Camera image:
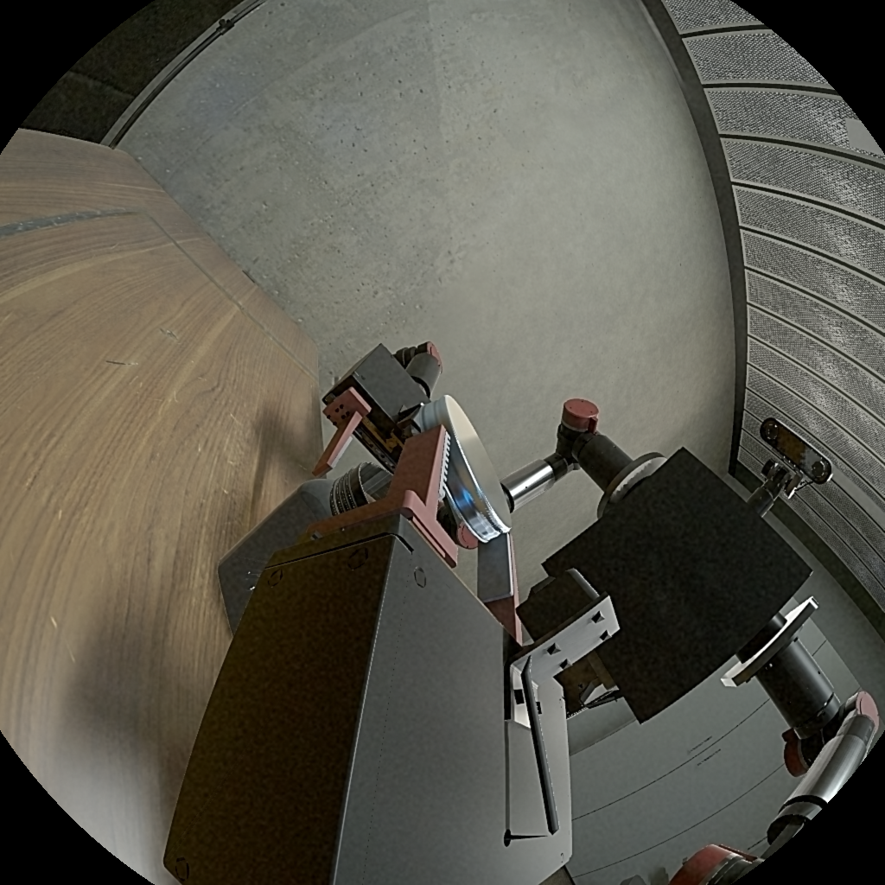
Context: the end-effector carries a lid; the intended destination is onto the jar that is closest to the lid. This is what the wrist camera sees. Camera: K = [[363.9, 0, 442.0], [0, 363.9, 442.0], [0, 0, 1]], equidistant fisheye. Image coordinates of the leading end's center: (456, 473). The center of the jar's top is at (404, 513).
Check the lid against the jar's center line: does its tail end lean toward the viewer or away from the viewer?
Toward
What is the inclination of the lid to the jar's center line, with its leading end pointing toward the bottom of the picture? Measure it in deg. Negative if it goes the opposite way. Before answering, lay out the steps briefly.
Leading end at (456, 473)
10 mm back along its center line: (472, 466)
If it were straight, that would be at (470, 462)
The difference has a component of 3.8 px toward the bottom of the picture
At about 1.81 px/mm, that's 3.8 / 1.81 = 2.1 mm
Its tail end leans asin(2.1 / 10) = 12° that way, so its leading end points toward the top of the picture
Answer: -12
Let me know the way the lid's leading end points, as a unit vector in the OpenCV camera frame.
[-0.88, 0.43, 0.21]
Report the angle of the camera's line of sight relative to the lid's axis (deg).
78
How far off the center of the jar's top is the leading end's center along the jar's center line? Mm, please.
37.9 mm
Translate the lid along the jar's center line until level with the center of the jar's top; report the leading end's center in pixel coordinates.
(404, 513)
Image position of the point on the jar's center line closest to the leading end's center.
(456, 473)
